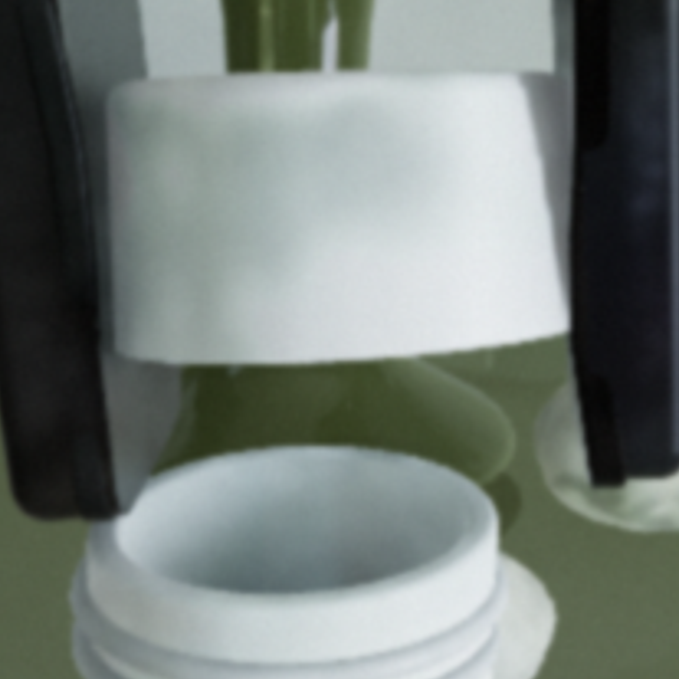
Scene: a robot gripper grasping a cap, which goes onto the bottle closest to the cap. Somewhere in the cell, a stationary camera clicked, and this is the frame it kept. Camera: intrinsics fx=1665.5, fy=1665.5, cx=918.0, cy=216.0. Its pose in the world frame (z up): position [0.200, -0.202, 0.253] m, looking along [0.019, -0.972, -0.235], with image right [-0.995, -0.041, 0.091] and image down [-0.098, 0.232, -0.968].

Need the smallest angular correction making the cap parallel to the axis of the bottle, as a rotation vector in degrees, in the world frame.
[-10, -7, 0]
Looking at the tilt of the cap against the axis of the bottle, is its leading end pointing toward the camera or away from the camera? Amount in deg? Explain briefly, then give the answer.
If it were straight, the cap would be seen about 72° from end-on
It's seen about 84° from end-on
Its back end leans 84 - 72 = 12° away from the camera, so its leading end points toward the camera
Final answer: 12 degrees toward
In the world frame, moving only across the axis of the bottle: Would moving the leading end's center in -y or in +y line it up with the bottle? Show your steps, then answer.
Move right ≈ -3.8 mm, along [-0.93, -0.36, 0.00]
Move away from the camera ≈ -1.9 mm, along [0.36, -0.93, 0.00]
y: -3.8 × -0.36 + -1.9 × -0.93 = 3.1 mm
Final answer: +y
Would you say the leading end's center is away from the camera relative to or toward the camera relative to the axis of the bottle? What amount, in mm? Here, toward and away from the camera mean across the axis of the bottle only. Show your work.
Leading end at (362, 332), bottle at (300, 514)
Gap along the axis ≈ 12.2 mm
Pushed straight on, it lands at (360, 500)
Its miss has a component of 11.3 px away from the camera
Scale that way ≈ 6.05 px/mm
Offset = 11.3 / 6.05 = 1.9 mm
Final answer: 1.9 mm away
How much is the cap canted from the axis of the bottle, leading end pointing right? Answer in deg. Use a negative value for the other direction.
3
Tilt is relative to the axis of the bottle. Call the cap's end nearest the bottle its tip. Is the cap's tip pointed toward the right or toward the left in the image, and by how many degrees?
Toward the right, 3°
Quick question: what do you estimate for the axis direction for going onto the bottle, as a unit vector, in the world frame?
[0.00, 0.00, -1.00]
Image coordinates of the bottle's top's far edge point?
(304, 442)
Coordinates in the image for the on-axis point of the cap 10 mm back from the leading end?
(355, 183)
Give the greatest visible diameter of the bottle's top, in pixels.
414
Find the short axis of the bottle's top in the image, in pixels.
161
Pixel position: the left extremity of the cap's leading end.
(116, 348)
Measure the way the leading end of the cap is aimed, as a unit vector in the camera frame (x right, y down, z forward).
[0.03, 1.00, 0.06]
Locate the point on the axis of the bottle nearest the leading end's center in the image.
(301, 342)
